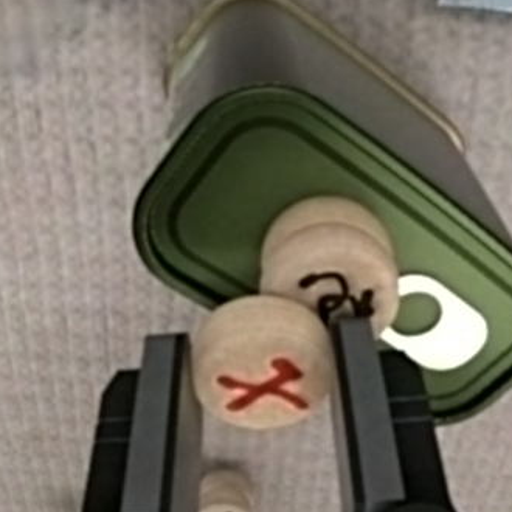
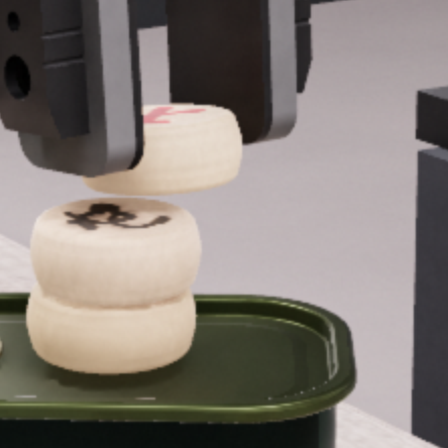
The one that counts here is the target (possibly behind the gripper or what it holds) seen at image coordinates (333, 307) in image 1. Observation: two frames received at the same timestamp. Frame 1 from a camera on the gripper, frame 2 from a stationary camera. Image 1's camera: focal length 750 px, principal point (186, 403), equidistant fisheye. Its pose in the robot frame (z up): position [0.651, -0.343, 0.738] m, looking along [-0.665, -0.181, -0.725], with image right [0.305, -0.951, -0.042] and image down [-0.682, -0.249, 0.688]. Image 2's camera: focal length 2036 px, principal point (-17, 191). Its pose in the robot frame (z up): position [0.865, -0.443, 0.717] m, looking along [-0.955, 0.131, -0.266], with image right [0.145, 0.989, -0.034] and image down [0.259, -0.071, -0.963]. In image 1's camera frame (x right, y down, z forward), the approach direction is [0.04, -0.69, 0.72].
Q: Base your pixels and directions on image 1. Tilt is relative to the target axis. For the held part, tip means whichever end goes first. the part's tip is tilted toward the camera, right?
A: yes
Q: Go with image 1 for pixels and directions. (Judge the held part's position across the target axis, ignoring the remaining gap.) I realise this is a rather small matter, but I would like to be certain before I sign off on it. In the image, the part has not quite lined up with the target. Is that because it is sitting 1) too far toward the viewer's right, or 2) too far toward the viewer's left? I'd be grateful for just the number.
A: 2
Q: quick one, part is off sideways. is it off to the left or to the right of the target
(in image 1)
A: to the left
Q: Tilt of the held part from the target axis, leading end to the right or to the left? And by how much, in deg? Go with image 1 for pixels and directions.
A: 1° right
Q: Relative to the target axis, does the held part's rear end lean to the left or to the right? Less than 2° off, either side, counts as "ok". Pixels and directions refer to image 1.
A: ok
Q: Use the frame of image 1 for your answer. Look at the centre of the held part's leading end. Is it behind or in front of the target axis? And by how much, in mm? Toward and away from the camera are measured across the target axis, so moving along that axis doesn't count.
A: 4.8 mm behind
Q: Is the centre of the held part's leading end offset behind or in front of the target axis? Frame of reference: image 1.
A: Behind
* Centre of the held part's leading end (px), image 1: (261, 343)
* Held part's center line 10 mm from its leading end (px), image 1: (262, 385)
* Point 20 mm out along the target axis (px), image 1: (347, 385)
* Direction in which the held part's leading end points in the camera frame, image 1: [0.04, -0.75, 0.66]
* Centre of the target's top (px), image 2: (114, 216)
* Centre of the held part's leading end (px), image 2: (160, 181)
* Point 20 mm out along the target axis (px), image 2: (112, 82)
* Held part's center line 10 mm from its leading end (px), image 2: (156, 116)
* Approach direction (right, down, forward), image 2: [0.03, 0.96, 0.27]
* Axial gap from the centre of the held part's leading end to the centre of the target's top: 1.8 mm
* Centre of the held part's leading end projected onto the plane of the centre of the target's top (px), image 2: (160, 193)
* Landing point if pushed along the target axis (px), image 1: (260, 337)
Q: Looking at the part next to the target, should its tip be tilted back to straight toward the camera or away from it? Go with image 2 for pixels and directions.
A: Its tip should be tilted back away from the camera.
